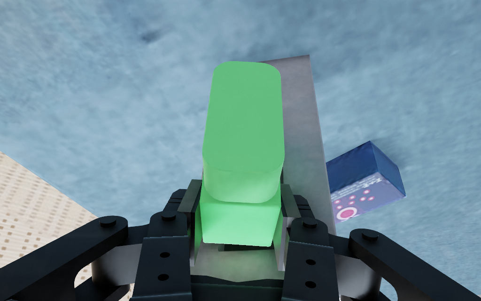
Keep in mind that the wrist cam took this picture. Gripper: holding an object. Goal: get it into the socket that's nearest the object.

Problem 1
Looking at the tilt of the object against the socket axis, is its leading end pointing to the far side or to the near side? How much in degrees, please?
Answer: 5° to the far side

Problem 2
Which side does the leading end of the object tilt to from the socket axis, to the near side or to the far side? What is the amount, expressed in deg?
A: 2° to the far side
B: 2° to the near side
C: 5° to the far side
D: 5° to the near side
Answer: C

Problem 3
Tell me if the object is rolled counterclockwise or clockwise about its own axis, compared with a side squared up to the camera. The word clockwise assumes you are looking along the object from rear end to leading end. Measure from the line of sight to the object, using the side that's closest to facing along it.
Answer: counterclockwise

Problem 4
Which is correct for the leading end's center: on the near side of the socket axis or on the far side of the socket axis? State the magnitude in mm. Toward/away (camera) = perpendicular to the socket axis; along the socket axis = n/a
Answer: 2 mm to the far side

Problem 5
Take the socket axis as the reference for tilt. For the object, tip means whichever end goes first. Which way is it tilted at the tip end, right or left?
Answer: left

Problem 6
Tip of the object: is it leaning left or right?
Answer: Left.

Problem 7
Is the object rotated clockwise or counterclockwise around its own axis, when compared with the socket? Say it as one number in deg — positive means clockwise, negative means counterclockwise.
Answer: 0

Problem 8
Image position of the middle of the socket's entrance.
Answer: x=252, y=192

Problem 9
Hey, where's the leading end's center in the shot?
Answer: x=240, y=187

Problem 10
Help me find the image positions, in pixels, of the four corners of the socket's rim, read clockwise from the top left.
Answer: x=226, y=148, x=281, y=143, x=286, y=248, x=217, y=251

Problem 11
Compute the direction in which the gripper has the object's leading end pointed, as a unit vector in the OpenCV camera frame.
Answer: [-0.05, 0.63, 0.77]

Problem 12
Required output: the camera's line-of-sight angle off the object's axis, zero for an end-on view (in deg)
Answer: 33

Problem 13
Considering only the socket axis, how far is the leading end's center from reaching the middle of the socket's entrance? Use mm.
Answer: 5 mm

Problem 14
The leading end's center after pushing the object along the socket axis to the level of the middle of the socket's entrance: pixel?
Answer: x=241, y=192

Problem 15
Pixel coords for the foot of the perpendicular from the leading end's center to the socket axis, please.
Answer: x=251, y=186
